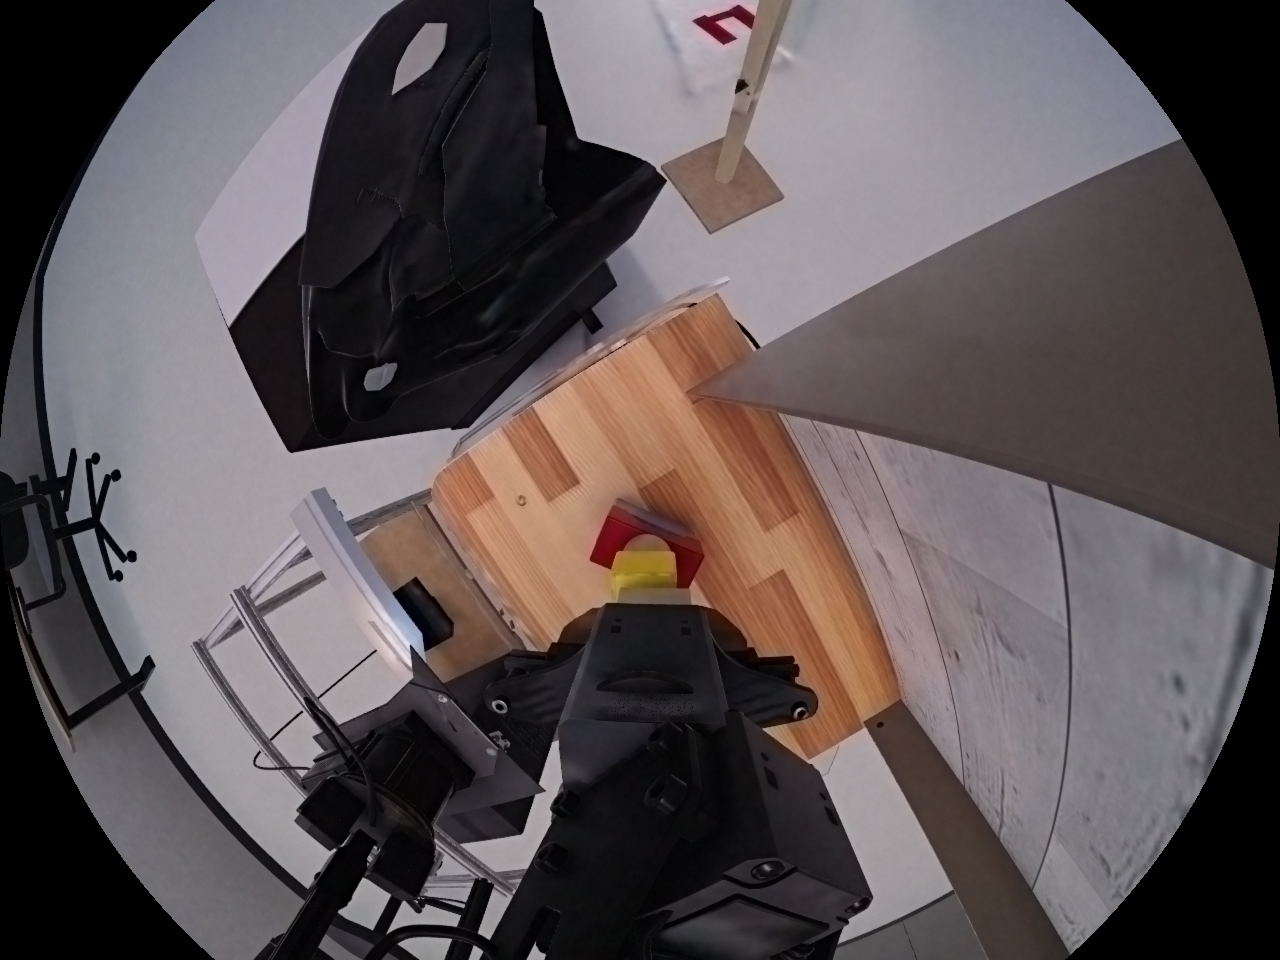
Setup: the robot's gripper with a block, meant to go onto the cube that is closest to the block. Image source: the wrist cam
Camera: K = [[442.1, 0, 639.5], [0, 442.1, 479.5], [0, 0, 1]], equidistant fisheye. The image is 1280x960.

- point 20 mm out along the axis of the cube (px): (640, 626)
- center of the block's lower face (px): (654, 614)
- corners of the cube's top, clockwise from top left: (610, 572), (676, 574), (673, 634), (611, 632)
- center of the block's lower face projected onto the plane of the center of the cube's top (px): (654, 611)
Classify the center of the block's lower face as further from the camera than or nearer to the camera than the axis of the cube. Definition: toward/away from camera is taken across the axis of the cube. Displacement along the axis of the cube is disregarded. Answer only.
further
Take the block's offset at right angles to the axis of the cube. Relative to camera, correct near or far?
Near
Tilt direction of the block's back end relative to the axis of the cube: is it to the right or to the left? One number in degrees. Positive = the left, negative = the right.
-1
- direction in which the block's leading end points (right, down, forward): [0.05, -0.36, 0.93]
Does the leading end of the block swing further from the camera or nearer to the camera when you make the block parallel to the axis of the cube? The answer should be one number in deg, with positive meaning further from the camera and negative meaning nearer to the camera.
11
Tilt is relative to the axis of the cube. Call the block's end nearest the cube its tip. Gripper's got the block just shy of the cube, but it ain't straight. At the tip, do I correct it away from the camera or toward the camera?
Away
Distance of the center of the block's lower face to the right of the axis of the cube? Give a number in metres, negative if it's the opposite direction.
0.0052
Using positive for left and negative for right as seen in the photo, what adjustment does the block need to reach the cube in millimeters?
+5.2 mm
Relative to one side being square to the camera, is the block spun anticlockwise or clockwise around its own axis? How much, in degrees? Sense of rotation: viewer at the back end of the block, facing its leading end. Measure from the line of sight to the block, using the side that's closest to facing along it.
0 deg
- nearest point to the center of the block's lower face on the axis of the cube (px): (642, 607)
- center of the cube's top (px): (642, 604)
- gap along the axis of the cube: 0.0034 m
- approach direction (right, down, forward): [0.05, -0.17, 0.98]
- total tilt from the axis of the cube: 11 deg
